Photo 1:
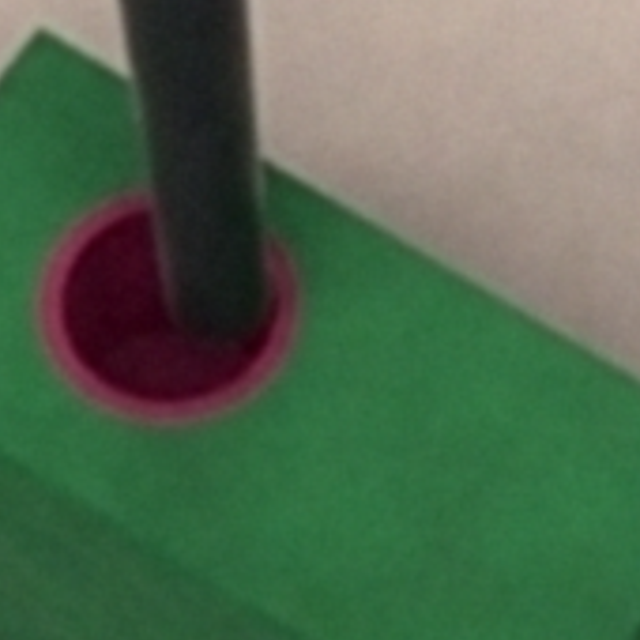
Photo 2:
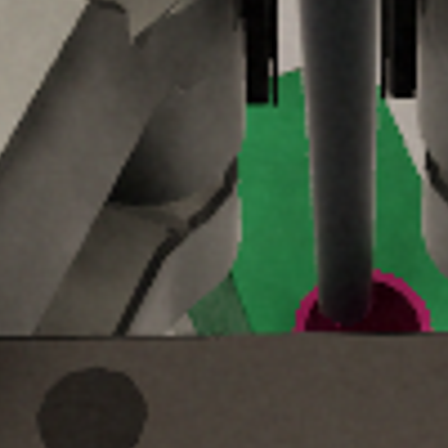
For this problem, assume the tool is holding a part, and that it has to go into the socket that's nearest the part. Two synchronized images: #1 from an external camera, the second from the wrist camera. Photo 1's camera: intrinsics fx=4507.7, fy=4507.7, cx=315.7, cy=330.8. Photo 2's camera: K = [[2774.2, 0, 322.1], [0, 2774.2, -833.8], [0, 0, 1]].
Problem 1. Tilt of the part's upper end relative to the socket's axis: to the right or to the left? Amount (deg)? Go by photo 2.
left, 1 degree
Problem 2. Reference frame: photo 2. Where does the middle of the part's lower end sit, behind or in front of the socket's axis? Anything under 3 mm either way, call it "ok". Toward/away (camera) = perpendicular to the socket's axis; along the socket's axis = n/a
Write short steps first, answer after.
Photo 2: leading end at (345, 303), socket at (362, 333)
Photo 1: leading end at (220, 310), socket at (168, 303)
Let g be the gap along the axis, d the offset away from photo 2's camera, and s the offset to the right in photo 2
s ≈ -1.7 mm
In photo 2 it looks 2.6 mm out along the axis: 0.5 g + 0.86 d = 2.6
In photo 1 it looks -0.6 mm out along the axis: 0.44 g - 0.77 d - 0.45 s = -0.6
Solving: g = 1.1 mm, d = 2.4 mm
So: ok
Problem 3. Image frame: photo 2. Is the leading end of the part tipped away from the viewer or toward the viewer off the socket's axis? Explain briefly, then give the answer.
If it were straight, the part would be seen about 31° from end-on
It's seen about 26° from end-on
Its upper end leans 31 - 26 = 5° toward the viewer, so its leading end points away from the viewer
So: away
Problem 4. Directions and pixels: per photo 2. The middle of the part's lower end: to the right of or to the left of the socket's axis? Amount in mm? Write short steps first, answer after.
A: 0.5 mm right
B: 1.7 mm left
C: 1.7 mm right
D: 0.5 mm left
Leading end at (345, 303), socket at (362, 333)
Gap along the axis ≈ 1.1 mm
Pushed straight in, it lands at (345, 310)
Its miss has a component of 17.4 px to the left
Scale that way ≈ 10.15 px/mm
Offset = 17.4 / 10.15 = 1.7 mm
So: B
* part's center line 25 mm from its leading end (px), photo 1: (188, 42)
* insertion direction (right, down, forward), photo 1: [0.00, 0.44, 0.90]
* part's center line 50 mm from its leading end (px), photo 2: (339, 32)
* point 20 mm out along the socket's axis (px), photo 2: (364, 216)
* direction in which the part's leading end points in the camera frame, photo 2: [0.02, 0.74, 0.67]
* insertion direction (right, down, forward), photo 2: [0.00, 0.80, 0.60]
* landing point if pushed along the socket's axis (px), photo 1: (221, 320)
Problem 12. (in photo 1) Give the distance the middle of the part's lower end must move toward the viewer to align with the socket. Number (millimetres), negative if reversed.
-1.2
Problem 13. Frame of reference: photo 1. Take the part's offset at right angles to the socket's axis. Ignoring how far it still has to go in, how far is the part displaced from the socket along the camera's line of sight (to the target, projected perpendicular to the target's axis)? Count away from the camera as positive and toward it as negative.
-1.2 mm
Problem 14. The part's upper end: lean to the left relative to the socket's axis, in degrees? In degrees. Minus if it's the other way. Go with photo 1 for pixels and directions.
2
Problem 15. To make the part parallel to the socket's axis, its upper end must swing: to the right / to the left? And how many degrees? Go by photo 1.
right, 2 degrees
